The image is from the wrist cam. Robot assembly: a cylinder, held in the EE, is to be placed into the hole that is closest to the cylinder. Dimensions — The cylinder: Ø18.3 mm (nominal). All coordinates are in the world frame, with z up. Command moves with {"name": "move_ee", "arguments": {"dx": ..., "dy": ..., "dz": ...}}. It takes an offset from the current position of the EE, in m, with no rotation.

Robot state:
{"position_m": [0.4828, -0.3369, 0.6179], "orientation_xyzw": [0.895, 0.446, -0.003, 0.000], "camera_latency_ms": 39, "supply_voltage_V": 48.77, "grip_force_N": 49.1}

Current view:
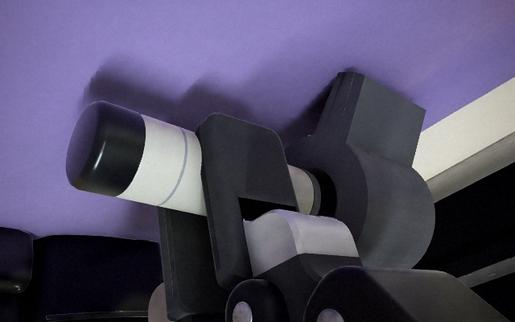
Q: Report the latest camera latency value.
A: 39 ms
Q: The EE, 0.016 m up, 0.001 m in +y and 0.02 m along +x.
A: {"name": "move_ee", "arguments": {"dx": 0.0200, "dy": 0.0010, "dz": 0.0160}}
